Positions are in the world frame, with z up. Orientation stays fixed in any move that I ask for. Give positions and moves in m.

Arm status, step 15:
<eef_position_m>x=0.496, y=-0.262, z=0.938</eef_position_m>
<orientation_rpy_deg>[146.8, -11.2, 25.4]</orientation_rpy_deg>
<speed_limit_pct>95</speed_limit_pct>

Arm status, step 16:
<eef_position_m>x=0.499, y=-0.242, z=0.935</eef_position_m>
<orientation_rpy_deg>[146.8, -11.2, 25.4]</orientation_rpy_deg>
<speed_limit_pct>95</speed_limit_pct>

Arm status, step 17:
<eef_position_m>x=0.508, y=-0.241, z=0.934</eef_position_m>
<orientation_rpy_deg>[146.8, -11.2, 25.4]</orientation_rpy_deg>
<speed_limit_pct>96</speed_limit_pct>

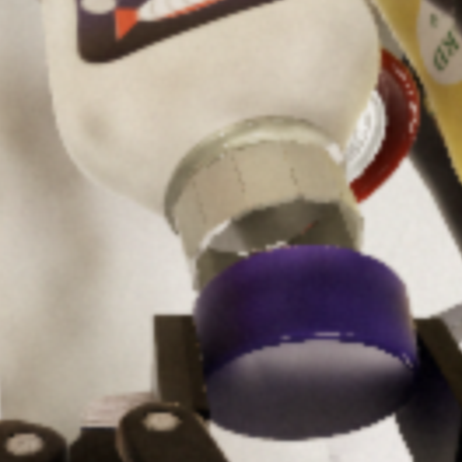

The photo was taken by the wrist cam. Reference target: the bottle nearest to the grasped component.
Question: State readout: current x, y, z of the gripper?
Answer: x=0.508, y=-0.241, z=0.934
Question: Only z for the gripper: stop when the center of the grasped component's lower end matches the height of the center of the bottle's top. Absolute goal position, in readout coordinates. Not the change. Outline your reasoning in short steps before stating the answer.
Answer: Now at x=0.508, y=-0.241, z=0.934
Move by x=0.000, y=0.000, z=-0.016
x: 0.508 + 0.000 = 0.508
y: -0.241 + 0.000 = -0.241
z: 0.934 - 0.016 = 0.918
Final answer: x=0.508, y=-0.241, z=0.918
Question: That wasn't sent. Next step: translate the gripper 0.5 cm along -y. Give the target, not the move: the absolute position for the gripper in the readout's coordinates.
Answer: x=0.508, y=-0.246, z=0.934
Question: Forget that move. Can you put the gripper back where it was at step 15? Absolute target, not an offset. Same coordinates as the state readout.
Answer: x=0.496, y=-0.262, z=0.938
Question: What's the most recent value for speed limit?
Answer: 96%
